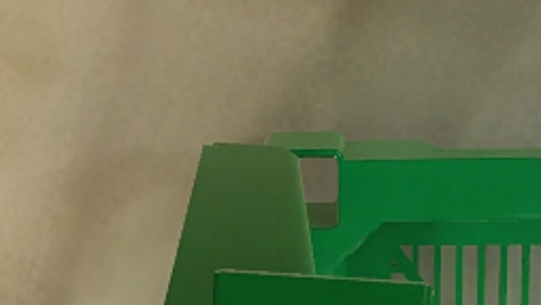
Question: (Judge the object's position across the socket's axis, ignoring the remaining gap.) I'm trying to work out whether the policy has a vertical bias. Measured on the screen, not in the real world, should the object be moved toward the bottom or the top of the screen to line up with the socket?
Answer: Bottom
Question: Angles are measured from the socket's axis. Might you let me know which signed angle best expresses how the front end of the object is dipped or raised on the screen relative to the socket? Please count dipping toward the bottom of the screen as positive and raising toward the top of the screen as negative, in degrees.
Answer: -3°
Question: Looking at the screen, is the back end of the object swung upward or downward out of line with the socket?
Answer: downward
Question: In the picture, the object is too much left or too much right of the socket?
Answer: Too much left
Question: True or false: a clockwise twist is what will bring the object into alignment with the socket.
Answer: False
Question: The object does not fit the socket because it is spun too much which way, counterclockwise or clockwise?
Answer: clockwise
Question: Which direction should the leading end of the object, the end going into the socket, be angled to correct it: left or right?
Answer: right
